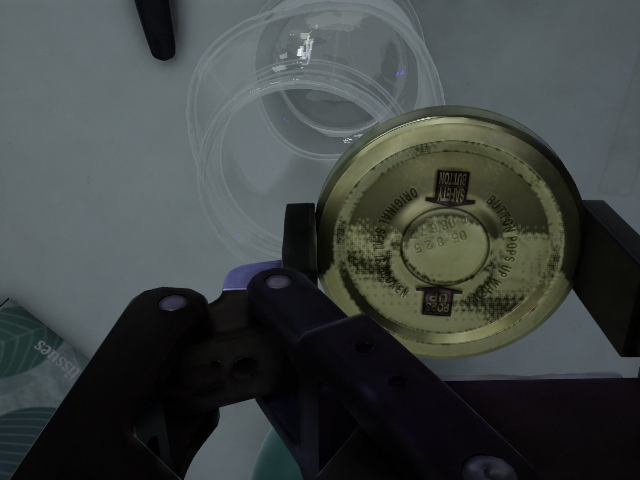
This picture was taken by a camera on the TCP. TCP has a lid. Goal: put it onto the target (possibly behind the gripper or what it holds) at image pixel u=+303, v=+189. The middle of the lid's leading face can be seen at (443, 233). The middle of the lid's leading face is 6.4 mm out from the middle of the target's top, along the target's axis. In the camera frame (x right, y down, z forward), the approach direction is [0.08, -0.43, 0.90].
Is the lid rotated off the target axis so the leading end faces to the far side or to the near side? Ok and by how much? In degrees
1° to the far side

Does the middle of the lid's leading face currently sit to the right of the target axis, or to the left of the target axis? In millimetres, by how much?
36.5 mm right

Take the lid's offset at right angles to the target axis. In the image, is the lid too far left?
No

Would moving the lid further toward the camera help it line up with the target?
Yes

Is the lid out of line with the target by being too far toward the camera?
No
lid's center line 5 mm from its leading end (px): (444, 241)
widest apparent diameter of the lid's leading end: 264 px
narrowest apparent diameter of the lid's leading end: 235 px
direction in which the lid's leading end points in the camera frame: [0.10, -0.42, 0.90]
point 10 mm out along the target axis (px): (299, 203)
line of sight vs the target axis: 22°
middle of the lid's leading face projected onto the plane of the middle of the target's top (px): (441, 222)
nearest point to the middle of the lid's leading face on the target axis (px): (301, 198)
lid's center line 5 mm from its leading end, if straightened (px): (445, 241)
